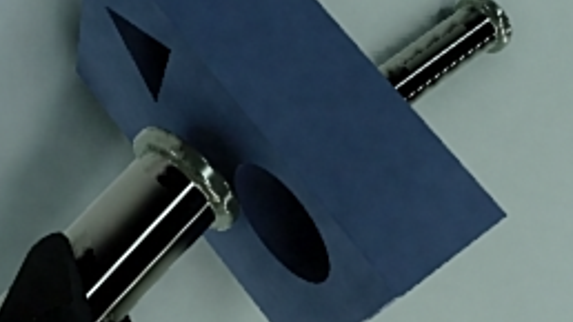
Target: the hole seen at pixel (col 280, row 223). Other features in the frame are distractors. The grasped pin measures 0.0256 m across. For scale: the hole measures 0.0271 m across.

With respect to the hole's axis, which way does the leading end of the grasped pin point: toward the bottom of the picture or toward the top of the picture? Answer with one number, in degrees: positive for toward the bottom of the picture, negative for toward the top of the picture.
-12

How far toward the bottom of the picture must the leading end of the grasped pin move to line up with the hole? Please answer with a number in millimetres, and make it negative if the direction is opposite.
+17.8

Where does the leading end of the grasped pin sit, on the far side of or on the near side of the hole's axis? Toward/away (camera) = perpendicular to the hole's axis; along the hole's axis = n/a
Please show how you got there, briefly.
Leading end at [192, 171], hole at [280, 223]
Gap along the axis ≈ 5.6 mm
Pushed straight in, it lands at [214, 157]
Its miss has a component of 15.6 px to the far side
Scale that way ≈ 1.91 px/mm
Offset = 15.6 / 1.91 = 8.2 mm
Answer: far side

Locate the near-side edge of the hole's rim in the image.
[306, 210]

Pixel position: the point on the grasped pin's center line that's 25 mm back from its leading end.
[106, 261]

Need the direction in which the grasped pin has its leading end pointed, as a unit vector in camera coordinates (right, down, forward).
[0.68, -0.68, 0.26]

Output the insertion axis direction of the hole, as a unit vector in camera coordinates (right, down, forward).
[0.81, -0.52, 0.28]

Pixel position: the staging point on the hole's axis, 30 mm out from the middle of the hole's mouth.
[154, 311]
